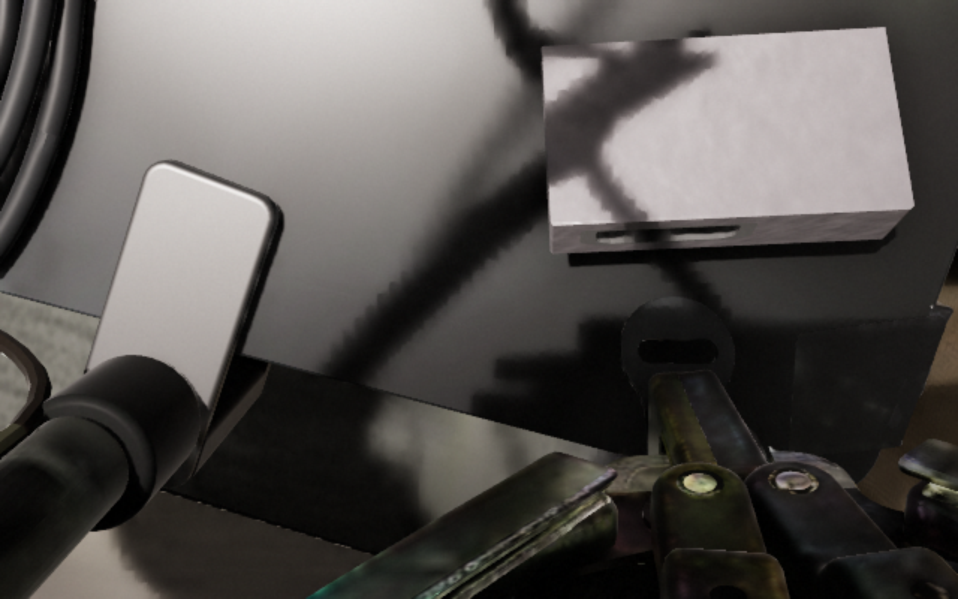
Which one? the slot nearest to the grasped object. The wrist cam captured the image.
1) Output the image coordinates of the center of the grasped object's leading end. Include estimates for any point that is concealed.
[672, 296]
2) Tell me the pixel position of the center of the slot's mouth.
[666, 235]
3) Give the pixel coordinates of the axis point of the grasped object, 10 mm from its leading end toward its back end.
[676, 348]
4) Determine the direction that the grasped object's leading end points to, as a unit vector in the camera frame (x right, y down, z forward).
[-0.01, -0.95, 0.30]
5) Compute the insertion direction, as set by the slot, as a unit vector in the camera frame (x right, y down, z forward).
[-0.02, -0.96, 0.29]
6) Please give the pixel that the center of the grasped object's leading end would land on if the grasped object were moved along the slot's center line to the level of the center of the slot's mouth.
[667, 239]
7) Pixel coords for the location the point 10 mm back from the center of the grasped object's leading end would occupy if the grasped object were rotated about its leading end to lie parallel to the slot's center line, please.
[676, 348]
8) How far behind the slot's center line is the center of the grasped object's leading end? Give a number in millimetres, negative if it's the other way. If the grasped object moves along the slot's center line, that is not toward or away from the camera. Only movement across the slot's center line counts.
2.4
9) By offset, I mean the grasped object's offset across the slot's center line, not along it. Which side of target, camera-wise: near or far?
Far.
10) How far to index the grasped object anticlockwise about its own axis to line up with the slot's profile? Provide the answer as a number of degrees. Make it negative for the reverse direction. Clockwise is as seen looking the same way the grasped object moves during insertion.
8.5
